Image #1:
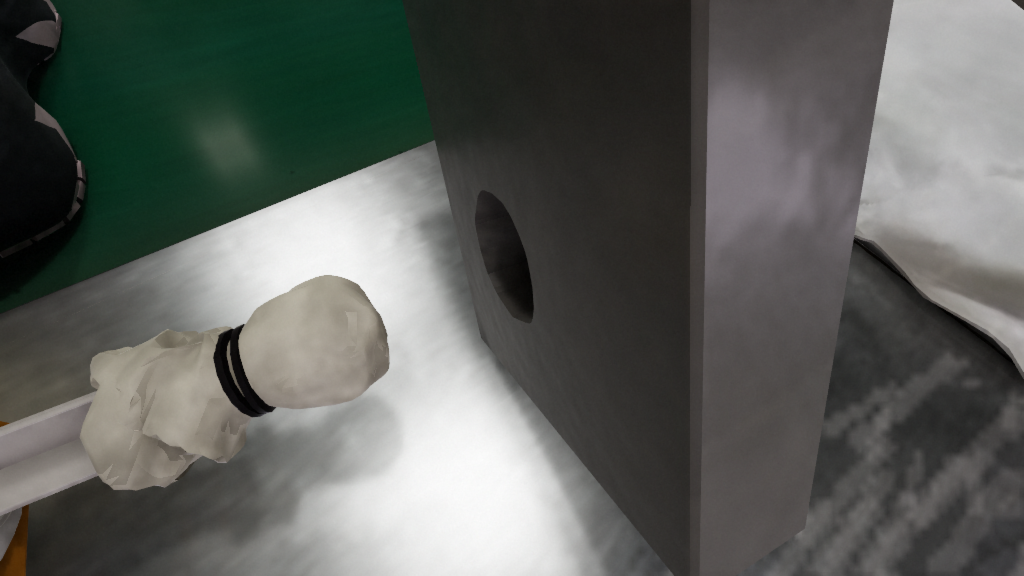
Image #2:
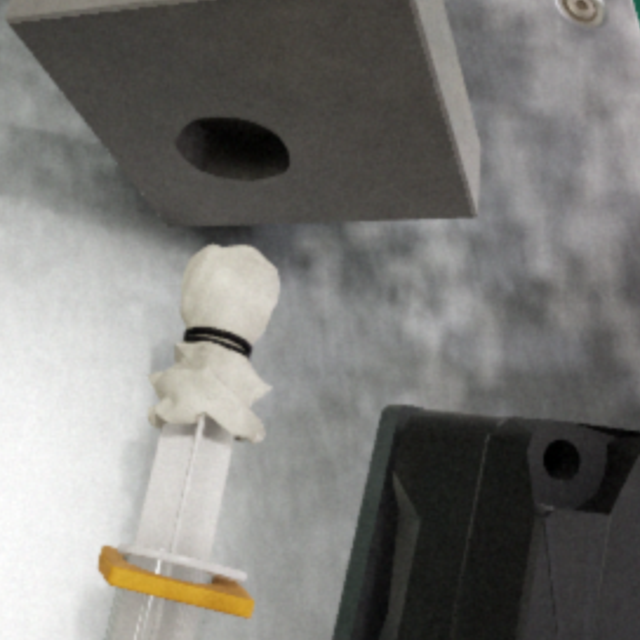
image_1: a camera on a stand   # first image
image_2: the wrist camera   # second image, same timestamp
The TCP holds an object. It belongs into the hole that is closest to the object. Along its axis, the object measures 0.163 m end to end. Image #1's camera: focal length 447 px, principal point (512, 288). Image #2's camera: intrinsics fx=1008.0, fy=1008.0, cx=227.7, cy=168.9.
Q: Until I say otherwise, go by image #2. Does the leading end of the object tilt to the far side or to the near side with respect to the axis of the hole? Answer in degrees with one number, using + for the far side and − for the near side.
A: -7
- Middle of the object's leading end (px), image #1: (382, 322)
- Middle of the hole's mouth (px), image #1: (502, 259)
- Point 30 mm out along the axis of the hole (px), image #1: (333, 314)
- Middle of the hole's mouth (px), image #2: (233, 151)
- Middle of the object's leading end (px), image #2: (240, 251)
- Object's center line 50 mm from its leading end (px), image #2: (184, 505)
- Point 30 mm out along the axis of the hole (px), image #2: (209, 276)
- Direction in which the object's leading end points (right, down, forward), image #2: [0.21, -0.89, 0.40]
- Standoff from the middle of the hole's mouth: 23.4 mm
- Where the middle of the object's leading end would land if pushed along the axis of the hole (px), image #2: (257, 154)
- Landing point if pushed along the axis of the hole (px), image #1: (514, 276)
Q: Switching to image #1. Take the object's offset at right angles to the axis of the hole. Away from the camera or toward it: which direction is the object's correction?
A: Away from the camera.
